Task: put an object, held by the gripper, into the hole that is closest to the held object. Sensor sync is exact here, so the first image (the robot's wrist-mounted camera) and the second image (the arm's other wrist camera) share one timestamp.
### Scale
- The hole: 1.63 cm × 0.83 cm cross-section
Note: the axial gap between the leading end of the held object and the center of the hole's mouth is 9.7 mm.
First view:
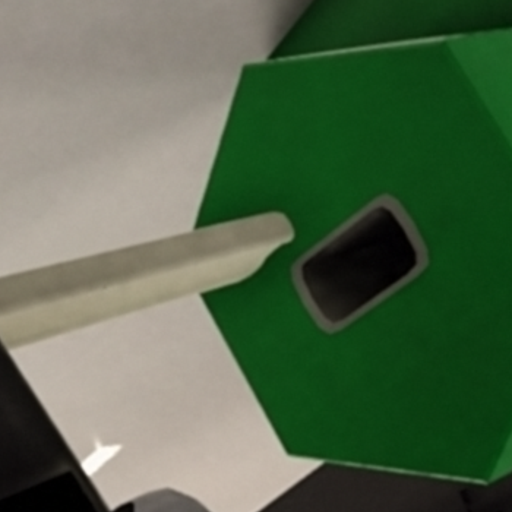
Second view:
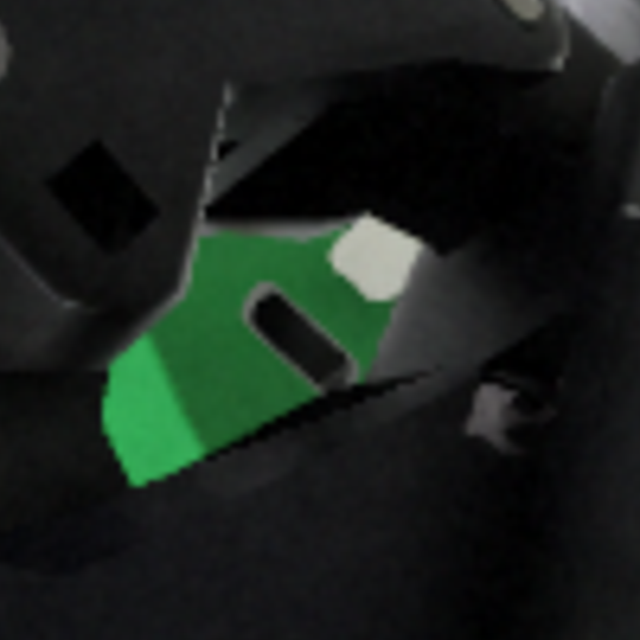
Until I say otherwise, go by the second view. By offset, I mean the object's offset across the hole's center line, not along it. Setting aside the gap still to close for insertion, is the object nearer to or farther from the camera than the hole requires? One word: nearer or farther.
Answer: farther
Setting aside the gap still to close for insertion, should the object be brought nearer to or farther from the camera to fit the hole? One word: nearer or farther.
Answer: nearer
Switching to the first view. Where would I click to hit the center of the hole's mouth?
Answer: (357, 266)
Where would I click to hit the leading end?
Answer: (270, 243)
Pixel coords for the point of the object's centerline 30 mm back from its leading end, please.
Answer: (79, 295)
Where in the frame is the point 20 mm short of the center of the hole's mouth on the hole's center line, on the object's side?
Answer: (243, 300)
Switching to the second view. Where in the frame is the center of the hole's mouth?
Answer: (301, 342)
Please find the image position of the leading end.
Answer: (352, 276)
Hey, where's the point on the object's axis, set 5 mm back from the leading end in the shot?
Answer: (376, 259)
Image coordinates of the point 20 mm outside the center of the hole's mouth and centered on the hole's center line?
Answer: (395, 272)
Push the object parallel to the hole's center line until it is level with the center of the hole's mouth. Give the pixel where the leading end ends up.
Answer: (309, 309)
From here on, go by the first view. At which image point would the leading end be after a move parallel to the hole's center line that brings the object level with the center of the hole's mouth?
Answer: (323, 228)
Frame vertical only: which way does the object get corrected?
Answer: Toward the bottom
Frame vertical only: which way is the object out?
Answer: Toward the top
